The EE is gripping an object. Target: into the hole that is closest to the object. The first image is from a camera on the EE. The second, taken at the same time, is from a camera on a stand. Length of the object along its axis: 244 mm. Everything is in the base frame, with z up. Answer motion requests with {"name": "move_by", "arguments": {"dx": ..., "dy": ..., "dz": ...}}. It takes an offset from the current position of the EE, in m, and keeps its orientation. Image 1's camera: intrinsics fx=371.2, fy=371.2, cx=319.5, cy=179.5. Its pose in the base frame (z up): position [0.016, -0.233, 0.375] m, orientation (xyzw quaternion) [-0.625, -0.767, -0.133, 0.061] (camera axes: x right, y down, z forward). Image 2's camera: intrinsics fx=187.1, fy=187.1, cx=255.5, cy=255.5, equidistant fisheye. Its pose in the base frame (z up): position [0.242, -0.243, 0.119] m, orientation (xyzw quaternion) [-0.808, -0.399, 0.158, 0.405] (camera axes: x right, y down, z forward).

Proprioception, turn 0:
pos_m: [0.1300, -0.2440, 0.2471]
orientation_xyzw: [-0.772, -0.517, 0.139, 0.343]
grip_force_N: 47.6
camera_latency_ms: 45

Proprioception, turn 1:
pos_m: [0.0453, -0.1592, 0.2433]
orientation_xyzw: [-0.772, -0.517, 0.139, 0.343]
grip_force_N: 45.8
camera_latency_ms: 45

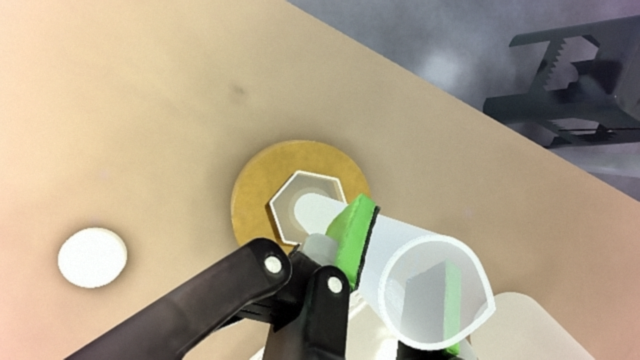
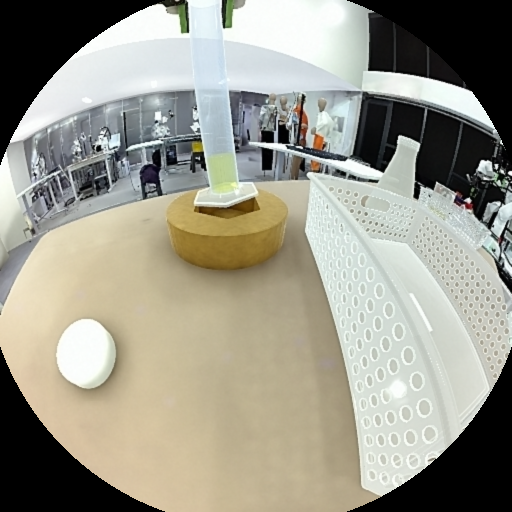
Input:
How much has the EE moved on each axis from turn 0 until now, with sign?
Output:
[-0.0847, 0.0848, -0.0038]
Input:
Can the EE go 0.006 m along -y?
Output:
{"name": "move_by", "arguments": {"dx": 0.0000, "dy": -0.0060, "dz": 0.0000}}
